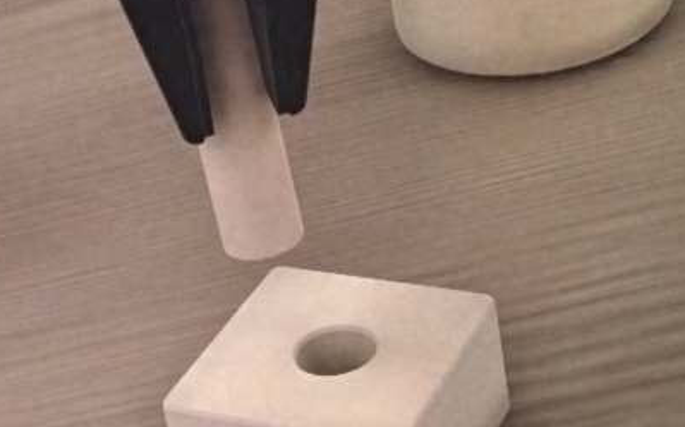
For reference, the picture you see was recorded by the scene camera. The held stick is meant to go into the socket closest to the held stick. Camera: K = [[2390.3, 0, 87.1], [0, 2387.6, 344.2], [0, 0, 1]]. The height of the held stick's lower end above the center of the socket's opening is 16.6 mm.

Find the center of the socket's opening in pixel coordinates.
x=334, y=347
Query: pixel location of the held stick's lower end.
x=264, y=241
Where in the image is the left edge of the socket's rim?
x=293, y=355
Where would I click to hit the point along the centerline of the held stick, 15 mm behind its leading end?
x=235, y=120
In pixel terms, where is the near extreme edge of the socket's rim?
x=339, y=371
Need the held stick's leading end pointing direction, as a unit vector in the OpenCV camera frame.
[0.24, 0.85, 0.46]
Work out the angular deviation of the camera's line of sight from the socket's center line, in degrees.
55
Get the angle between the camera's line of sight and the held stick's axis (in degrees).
64
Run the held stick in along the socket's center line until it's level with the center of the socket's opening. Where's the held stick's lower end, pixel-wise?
x=288, y=362
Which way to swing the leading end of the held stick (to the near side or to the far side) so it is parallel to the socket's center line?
far side
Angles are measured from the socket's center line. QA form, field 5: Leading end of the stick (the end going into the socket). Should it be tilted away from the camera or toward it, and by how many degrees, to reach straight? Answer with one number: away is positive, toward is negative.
6°
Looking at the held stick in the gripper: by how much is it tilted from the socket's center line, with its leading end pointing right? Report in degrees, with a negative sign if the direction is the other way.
2
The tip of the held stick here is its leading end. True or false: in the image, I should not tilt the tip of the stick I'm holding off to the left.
False
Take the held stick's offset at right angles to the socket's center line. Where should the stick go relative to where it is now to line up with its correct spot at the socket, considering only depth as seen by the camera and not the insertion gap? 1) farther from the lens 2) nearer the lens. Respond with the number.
1
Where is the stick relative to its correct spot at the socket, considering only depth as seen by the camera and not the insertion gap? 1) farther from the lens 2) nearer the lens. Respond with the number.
2
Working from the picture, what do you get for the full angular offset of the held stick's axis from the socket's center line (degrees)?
7
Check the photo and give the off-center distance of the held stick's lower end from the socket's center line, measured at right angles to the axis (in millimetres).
5.5
